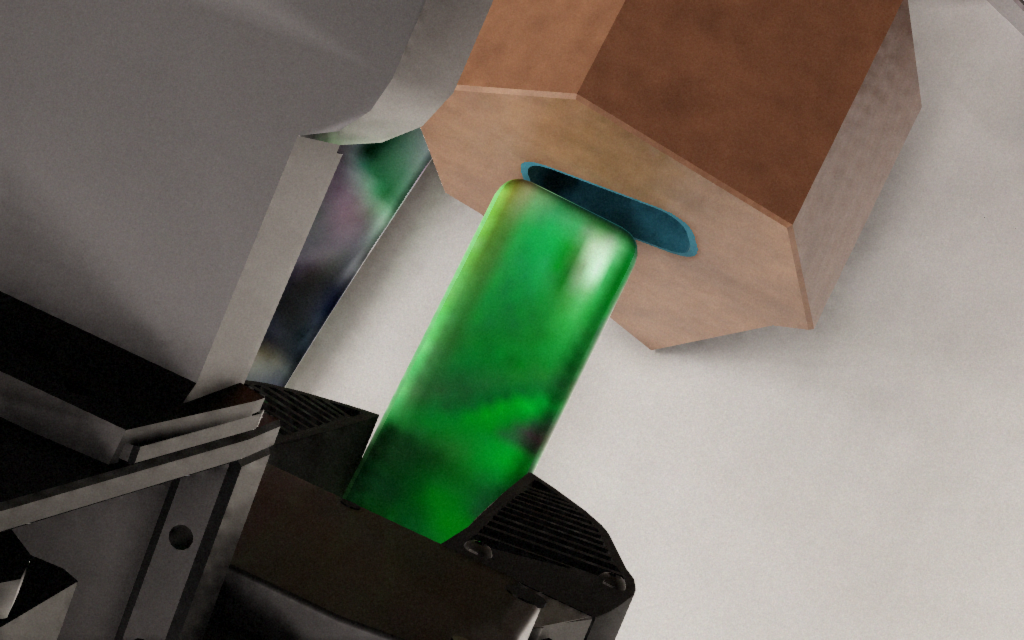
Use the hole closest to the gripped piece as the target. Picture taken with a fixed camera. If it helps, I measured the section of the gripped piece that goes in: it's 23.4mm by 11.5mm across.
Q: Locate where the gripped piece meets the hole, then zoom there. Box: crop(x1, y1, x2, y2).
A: crop(320, 80, 880, 640)
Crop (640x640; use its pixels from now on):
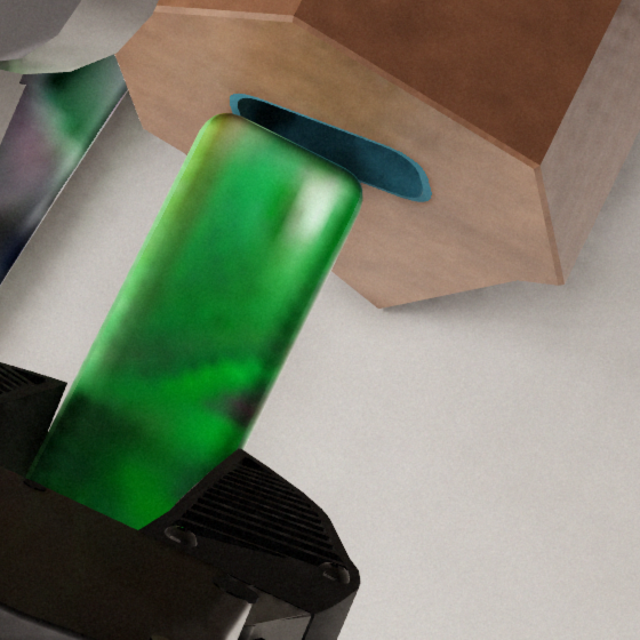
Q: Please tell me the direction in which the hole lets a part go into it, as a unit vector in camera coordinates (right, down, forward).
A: [0.43, -0.85, 0.31]
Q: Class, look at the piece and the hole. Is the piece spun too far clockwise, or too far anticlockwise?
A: clockwise
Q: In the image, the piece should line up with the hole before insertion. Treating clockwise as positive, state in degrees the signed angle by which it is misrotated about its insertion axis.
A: +17°
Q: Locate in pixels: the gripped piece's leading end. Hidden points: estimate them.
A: (291, 148)
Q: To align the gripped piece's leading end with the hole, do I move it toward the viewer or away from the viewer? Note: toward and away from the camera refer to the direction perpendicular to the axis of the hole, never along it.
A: Toward
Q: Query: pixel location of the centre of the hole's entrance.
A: (330, 148)
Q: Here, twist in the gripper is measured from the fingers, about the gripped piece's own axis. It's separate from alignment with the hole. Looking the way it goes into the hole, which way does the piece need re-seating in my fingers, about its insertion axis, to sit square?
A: Counterclockwise
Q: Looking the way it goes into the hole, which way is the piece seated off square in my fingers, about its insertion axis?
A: Clockwise
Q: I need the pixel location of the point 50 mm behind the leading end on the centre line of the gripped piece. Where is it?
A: (119, 482)
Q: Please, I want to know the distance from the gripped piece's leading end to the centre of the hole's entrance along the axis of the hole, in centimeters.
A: 0.19 cm
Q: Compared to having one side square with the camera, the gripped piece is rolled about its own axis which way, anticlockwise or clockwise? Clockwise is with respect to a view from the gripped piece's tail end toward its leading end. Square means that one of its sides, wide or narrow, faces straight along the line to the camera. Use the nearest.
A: Anticlockwise
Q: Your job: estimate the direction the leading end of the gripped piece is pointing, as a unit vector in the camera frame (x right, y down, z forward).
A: [0.44, -0.85, 0.31]
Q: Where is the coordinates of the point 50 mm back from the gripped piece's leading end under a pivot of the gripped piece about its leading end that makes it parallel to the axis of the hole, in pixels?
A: (120, 482)
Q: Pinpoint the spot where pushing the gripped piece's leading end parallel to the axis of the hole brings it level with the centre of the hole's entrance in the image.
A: (298, 135)
